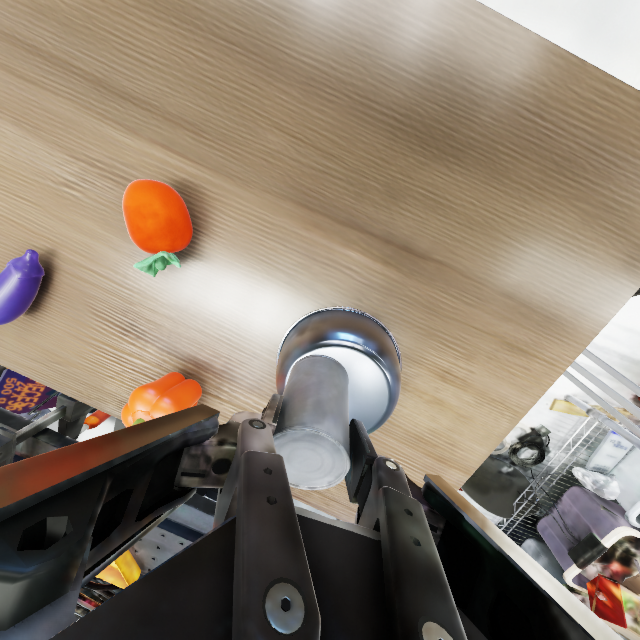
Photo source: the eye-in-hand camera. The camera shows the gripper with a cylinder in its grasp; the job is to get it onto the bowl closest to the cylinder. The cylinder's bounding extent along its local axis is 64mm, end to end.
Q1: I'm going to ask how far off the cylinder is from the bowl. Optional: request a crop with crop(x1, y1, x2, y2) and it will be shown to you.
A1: crop(200, 270, 450, 520)
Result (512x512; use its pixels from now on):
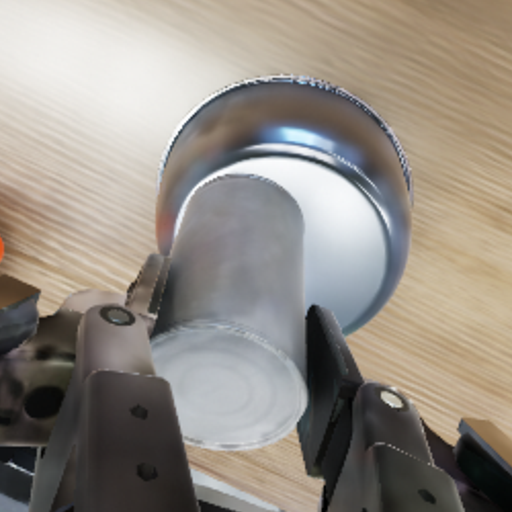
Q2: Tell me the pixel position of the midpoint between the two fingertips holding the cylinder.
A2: [226, 316]
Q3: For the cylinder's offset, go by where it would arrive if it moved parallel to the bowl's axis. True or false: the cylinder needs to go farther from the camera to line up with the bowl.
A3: True
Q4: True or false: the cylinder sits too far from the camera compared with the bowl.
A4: False
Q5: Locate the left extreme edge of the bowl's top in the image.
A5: [168, 242]
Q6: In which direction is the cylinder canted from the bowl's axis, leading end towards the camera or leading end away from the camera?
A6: towards
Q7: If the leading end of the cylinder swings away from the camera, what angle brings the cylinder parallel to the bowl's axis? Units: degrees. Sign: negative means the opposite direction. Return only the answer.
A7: 8
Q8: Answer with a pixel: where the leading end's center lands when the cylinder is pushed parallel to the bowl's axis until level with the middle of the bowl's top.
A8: [245, 215]
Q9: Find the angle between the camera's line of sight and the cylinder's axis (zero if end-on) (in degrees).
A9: 38°
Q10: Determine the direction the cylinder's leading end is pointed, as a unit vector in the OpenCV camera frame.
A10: [0.10, -0.40, 0.91]
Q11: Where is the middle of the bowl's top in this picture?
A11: [279, 257]
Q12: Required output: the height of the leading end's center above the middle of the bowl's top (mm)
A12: 5.9 mm
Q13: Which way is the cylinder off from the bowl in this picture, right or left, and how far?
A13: Left, 14.1 mm
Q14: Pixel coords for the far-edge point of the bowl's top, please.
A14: [267, 349]
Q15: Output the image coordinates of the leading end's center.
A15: [243, 224]
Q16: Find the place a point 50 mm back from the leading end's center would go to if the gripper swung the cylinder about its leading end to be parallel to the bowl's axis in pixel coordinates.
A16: [224, 323]
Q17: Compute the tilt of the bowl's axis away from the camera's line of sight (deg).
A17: 33°
